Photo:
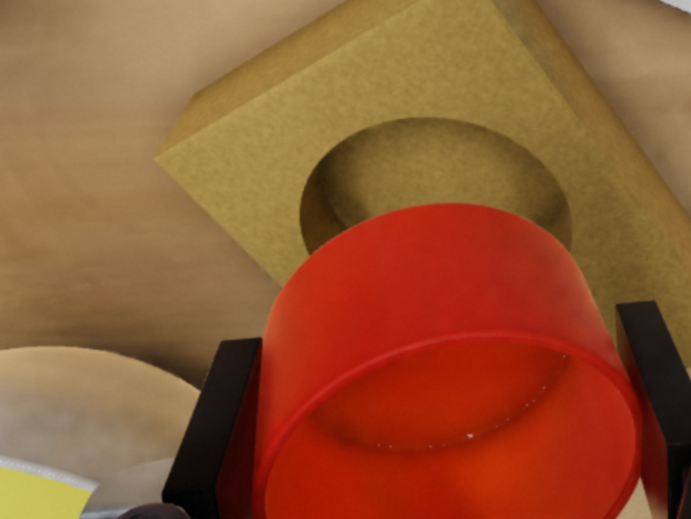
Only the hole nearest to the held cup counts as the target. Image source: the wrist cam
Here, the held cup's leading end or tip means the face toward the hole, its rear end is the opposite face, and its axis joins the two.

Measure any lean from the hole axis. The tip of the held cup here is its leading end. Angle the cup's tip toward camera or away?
toward
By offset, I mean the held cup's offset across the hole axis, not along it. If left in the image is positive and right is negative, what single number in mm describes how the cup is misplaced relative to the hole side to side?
-1.7 mm
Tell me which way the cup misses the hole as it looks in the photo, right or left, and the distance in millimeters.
Right, 1.7 millimeters
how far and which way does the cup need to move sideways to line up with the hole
1.7 mm left
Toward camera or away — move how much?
9.0 mm away from the camera.
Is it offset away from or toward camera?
Toward
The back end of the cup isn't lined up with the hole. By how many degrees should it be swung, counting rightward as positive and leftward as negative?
-14°
